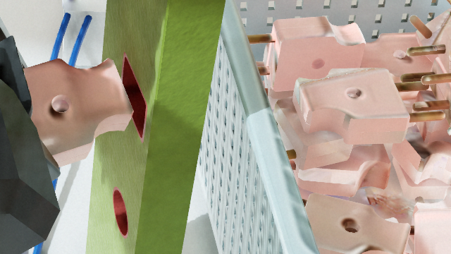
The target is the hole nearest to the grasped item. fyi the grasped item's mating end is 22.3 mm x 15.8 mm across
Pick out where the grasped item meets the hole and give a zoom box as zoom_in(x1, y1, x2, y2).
zoom_in(10, 0, 200, 190)
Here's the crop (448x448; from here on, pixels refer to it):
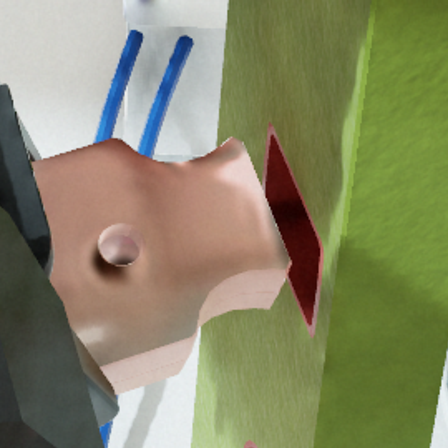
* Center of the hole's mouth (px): (291, 229)
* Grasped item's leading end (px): (260, 220)
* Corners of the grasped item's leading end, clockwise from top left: (244, 129), (300, 268), (277, 310), (223, 174)
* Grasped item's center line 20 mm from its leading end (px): (128, 255)
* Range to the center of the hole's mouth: 43.4 cm
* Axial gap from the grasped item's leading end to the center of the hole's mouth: 3.7 mm
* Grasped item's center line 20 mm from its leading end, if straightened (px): (123, 244)
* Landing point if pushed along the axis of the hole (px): (285, 216)

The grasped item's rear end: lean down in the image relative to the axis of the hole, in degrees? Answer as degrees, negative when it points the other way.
5

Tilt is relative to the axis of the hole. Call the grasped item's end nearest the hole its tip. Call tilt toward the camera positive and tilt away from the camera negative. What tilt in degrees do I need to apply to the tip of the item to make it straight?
+5°

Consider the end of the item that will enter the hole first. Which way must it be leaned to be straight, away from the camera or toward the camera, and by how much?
Toward the camera, 5°

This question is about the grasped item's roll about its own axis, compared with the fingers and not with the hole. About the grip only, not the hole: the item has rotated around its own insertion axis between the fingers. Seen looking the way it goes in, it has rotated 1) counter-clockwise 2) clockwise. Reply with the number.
2

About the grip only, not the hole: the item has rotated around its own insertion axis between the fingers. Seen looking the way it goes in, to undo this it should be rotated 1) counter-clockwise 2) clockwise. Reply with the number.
1

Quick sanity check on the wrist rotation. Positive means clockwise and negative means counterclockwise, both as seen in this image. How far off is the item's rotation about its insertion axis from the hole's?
20°

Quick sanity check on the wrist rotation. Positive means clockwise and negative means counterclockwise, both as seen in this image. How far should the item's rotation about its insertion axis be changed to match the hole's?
-20°

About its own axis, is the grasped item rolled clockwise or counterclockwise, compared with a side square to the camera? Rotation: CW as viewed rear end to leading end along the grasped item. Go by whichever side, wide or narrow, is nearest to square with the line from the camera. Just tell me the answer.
Counterclockwise
